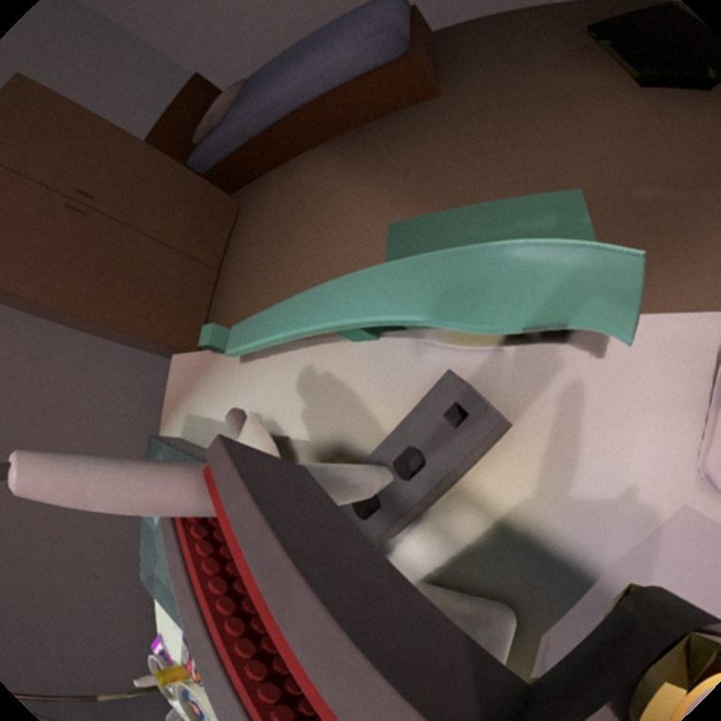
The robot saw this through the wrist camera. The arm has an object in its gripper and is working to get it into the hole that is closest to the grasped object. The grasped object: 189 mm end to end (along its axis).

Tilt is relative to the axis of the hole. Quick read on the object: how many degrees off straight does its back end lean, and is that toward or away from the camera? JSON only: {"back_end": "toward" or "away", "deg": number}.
{"back_end": "toward", "deg": 9.9}
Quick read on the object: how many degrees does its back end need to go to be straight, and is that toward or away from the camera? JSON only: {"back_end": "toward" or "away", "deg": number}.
{"back_end": "away", "deg": 9.9}
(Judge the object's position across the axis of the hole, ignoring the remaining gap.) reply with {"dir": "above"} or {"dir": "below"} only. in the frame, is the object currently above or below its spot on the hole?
{"dir": "below"}
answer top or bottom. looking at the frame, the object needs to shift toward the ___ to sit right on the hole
top
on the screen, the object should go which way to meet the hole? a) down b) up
b
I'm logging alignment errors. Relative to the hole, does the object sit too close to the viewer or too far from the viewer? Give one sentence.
It sits too far from the viewer.
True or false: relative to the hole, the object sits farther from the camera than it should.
True
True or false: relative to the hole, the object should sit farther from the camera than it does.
False
